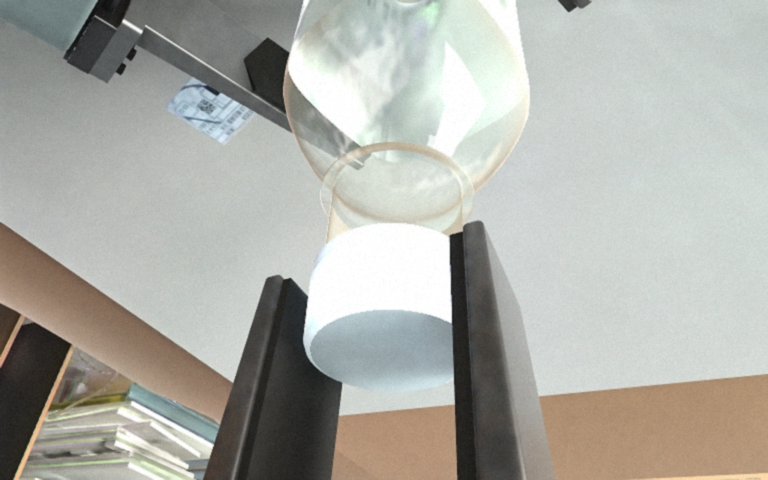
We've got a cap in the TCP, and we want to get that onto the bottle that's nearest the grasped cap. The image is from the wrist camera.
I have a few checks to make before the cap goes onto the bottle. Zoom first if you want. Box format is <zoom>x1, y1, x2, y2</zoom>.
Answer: <zoom>240, 100, 530, 390</zoom>
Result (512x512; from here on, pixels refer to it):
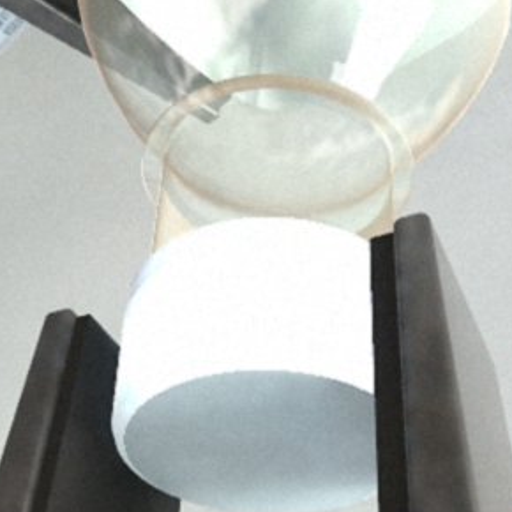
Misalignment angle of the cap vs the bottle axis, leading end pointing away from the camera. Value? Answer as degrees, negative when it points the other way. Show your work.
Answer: If it were straight, the cap would be seen about 57° from end-on
It's seen about 53° from end-on
Its rear end leans 57 - 53 = 4° closer to the camera, so its leading end points farther from the camera
So: 4
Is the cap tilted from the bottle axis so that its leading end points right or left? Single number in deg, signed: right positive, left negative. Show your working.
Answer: Leading end at (270, 312)
20 mm back along its center line: (267, 446)
If it were straight, that would be at (262, 451)
The difference has a component of 4.8 px right
At about 8.37 px/mm, that's 4.8 / 8.37 = 0.6 mm
Its rear end leans asin(0.6 / 20) = 2° that way, so its leading end points left
So: -2
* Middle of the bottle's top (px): (270, 290)
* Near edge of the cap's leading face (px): (275, 216)
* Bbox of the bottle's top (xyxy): [147, 213, 393, 354]
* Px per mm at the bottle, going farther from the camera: 4.3
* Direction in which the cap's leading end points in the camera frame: [0.03, -0.76, 0.65]
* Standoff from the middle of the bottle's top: 3.5 mm
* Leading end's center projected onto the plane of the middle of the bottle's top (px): (271, 290)
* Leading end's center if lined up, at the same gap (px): (269, 311)
